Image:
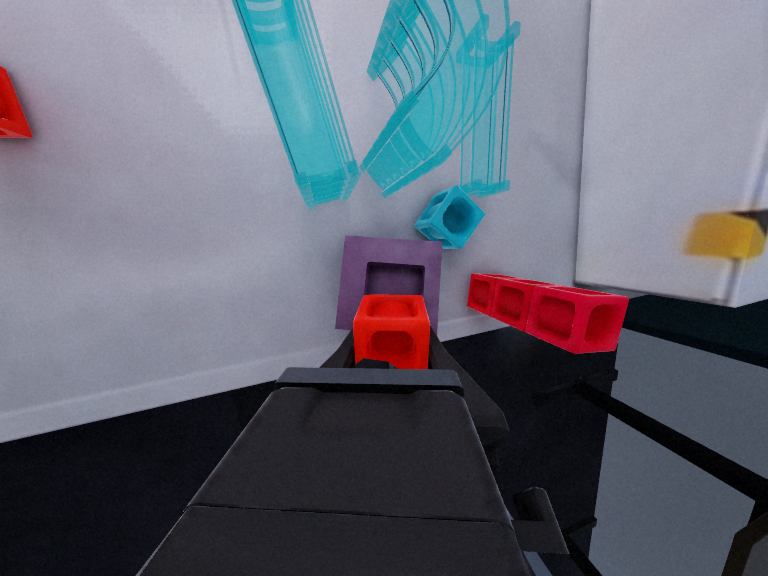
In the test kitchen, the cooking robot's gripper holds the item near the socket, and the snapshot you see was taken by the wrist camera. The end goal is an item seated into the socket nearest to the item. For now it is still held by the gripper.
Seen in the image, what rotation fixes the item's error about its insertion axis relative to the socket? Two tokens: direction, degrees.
clockwise 4.5
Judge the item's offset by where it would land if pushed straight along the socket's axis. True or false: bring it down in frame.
False
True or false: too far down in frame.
True
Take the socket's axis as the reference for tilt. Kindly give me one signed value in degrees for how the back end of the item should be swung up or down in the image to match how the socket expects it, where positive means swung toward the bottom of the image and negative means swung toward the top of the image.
-25.6°
